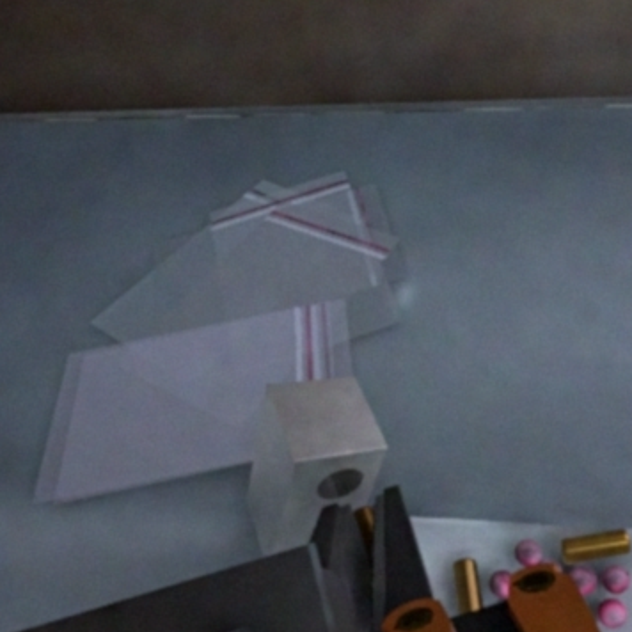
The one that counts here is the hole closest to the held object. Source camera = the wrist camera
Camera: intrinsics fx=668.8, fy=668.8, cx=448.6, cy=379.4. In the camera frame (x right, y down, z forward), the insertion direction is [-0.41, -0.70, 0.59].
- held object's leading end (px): (360, 512)
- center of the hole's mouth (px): (340, 484)
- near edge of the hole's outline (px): (335, 471)
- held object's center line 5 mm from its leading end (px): (366, 527)
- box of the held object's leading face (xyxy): [348, 504, 373, 520]
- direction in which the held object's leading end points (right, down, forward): [-0.40, -0.71, 0.58]

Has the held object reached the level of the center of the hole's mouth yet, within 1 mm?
no
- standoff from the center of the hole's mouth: 6.0 mm
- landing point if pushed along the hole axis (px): (353, 495)

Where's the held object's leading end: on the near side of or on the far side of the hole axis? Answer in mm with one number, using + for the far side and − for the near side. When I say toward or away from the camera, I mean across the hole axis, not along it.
8.0

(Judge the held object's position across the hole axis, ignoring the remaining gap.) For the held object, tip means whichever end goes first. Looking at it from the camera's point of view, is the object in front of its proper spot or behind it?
behind
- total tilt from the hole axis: 0.8°
